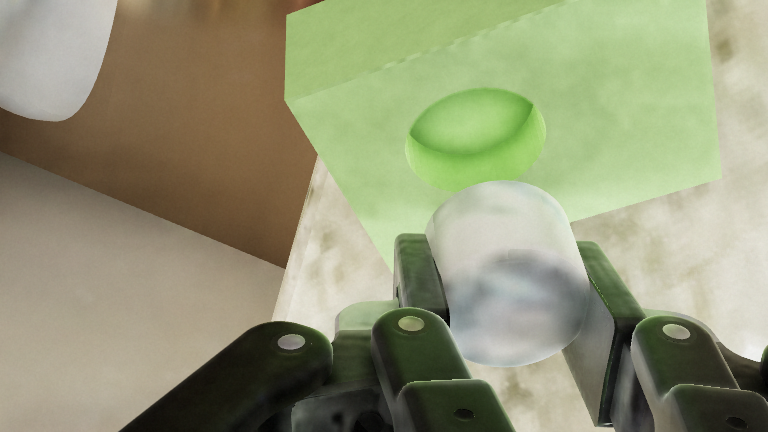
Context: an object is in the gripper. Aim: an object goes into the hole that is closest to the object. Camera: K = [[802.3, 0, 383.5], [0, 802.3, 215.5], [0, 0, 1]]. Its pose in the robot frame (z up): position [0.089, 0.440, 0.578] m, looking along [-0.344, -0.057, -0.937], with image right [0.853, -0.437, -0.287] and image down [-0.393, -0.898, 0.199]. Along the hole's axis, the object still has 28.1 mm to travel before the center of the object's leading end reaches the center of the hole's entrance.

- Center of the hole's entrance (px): (475, 143)
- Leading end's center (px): (496, 241)
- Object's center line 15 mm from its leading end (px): (506, 289)
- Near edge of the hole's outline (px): (464, 89)
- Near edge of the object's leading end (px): (483, 182)
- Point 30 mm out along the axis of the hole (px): (496, 242)
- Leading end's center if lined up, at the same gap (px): (495, 235)
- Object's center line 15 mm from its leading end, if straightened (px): (508, 299)
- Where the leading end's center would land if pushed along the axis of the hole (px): (476, 149)
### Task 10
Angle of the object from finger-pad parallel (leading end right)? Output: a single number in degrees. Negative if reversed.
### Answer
-1
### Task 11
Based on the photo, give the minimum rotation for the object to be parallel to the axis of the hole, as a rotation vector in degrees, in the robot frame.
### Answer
[11, -3, -2]
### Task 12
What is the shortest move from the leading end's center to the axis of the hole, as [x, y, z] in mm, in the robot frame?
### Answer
[0.7, 1.5, 1.3]
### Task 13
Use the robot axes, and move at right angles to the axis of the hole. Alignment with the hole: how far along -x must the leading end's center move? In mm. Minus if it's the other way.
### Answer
-1
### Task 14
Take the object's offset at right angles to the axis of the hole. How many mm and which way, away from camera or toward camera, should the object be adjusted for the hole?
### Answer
2 mm toward the camera.
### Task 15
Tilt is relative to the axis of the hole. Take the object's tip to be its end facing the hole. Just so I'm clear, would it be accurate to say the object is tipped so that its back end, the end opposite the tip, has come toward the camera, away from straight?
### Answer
Yes
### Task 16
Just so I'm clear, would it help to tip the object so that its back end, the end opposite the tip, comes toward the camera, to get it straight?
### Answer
No
